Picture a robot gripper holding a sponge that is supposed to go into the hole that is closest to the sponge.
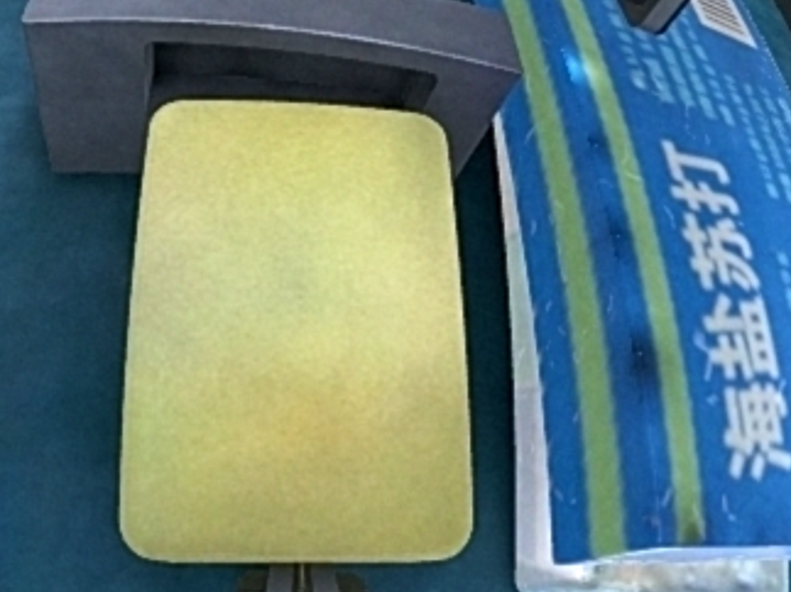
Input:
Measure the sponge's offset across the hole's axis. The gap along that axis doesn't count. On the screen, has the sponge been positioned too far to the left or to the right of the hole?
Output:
It has been positioned too far to the right.

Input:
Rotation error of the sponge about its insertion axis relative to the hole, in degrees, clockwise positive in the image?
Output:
-5

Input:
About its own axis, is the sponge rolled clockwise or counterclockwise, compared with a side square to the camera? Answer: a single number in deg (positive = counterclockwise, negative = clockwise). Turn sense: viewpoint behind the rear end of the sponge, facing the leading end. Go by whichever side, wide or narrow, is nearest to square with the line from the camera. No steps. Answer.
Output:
-5

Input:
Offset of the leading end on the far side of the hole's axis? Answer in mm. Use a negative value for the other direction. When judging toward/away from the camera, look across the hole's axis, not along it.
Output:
2.9

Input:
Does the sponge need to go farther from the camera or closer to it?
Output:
Closer to the camera, by 2.9 mm.

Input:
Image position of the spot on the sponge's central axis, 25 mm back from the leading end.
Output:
(296, 209)

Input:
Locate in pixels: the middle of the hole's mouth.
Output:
(287, 90)

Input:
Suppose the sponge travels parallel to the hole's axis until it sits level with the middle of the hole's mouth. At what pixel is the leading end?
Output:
(296, 98)

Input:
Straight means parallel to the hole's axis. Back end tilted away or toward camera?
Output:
away

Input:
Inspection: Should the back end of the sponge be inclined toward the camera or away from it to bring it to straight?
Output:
The back end should be inclined 4° toward the camera.

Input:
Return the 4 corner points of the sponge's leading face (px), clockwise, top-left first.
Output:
(166, 97), (432, 111), (408, 167), (173, 156)

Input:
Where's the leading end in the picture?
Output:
(296, 131)
